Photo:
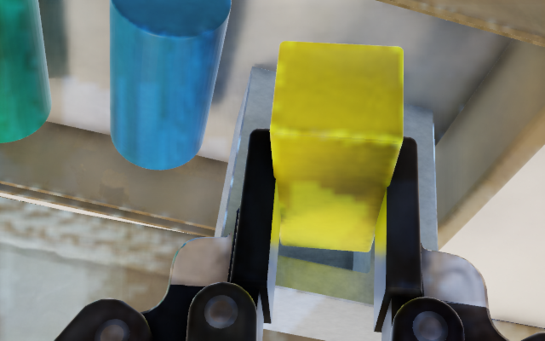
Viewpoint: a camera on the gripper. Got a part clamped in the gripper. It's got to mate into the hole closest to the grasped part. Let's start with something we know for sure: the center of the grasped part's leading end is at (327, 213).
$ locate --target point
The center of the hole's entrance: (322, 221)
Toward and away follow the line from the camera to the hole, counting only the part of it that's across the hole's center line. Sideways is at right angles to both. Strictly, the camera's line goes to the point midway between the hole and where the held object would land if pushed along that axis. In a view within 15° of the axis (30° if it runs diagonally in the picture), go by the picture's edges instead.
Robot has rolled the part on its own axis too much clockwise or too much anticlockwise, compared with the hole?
anticlockwise
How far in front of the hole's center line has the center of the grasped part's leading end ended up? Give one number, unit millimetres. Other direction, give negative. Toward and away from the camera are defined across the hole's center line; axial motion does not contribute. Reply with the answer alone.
-0.2
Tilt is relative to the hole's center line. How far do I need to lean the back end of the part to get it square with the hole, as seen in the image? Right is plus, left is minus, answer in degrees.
9.6°
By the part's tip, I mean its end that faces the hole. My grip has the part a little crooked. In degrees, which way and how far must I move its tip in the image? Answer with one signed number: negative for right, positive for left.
9.6°
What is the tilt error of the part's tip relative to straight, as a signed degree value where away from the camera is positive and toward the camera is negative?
+13.2°
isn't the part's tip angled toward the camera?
no
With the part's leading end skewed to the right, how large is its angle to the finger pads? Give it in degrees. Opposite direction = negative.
-0.1
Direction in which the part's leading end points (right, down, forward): [0.04, 0.44, 0.90]
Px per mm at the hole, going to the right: 3.7
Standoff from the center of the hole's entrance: 4.4 mm
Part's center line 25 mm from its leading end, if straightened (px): (357, 163)
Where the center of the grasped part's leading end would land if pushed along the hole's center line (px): (322, 220)
